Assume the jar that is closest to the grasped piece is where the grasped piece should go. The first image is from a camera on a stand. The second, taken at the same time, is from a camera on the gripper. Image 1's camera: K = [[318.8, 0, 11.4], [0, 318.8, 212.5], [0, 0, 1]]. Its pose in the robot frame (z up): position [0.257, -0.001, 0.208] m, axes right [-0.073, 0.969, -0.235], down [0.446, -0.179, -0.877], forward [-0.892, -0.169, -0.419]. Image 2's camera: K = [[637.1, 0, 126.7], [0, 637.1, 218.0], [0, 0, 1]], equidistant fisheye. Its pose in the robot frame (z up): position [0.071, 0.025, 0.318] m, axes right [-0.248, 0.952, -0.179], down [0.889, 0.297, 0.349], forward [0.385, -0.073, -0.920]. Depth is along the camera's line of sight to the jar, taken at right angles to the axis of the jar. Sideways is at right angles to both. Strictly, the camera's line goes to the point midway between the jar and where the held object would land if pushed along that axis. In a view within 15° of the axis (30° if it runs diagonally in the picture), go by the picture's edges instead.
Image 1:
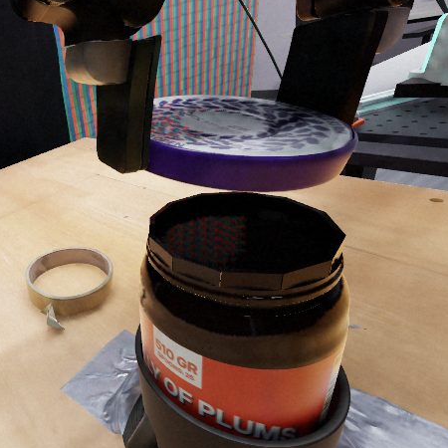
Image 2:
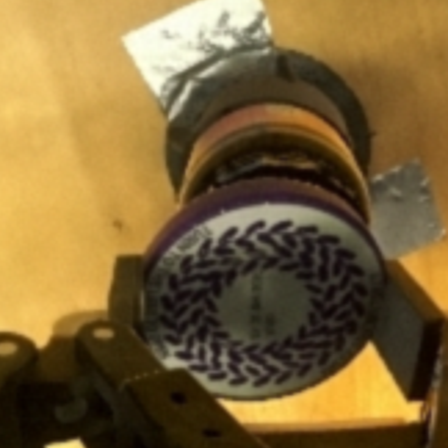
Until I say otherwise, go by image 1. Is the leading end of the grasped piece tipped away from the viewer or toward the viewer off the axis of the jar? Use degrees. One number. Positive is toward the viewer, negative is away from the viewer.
-1
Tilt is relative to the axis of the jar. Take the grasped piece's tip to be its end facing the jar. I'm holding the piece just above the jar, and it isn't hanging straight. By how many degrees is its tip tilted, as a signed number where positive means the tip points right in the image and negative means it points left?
-12°
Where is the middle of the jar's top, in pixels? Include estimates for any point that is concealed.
x=233, y=224
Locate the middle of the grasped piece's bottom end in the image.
x=212, y=147
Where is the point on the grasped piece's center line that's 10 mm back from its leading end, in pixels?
x=221, y=118
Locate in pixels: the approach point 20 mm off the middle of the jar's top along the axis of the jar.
x=236, y=175
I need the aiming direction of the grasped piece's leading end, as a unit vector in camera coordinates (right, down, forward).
[0.06, 0.84, 0.53]
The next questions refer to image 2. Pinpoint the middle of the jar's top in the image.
x=277, y=256
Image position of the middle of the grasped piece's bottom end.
x=259, y=289
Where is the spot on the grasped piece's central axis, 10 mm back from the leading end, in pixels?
x=265, y=312
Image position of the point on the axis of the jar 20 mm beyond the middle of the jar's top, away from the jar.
x=280, y=284
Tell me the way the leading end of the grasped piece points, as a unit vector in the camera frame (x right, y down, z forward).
[0.03, -0.49, 0.87]
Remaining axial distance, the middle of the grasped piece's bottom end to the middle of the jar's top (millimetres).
31.3 mm
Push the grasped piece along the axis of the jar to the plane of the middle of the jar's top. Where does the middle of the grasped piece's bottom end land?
x=258, y=243
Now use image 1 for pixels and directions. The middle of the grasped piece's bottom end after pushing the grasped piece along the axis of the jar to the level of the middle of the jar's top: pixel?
x=210, y=225
